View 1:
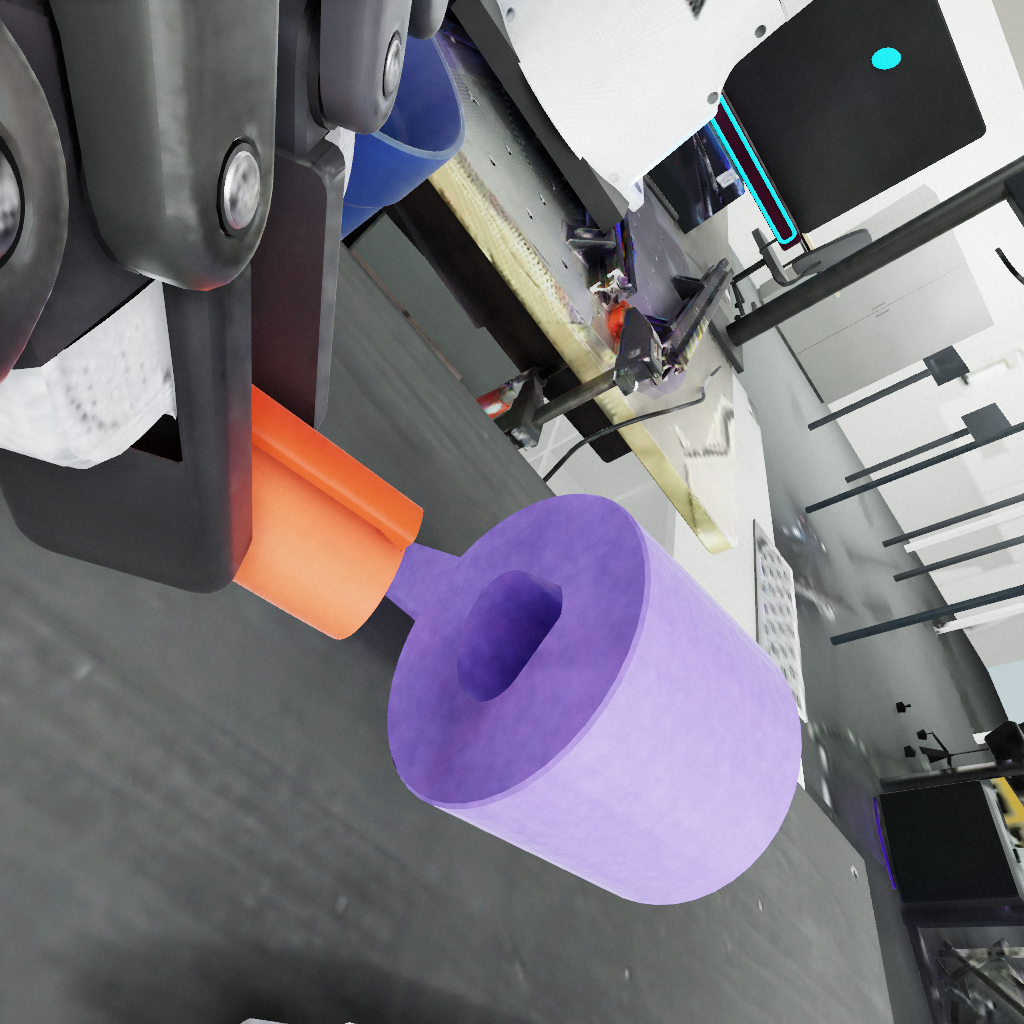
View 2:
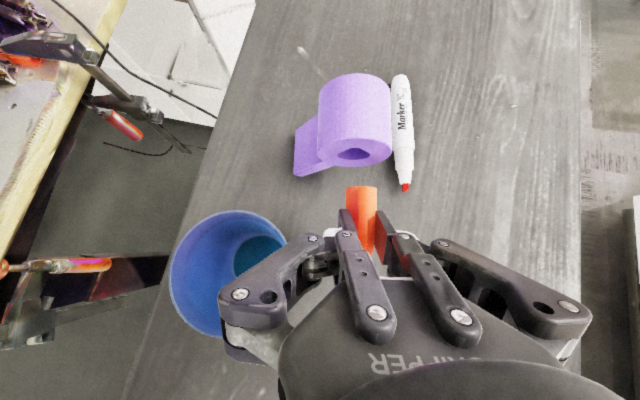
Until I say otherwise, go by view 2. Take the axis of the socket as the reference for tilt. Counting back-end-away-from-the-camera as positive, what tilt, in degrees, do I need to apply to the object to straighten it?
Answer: -3 degrees

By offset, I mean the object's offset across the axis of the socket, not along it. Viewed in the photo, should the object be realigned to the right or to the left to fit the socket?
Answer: Left
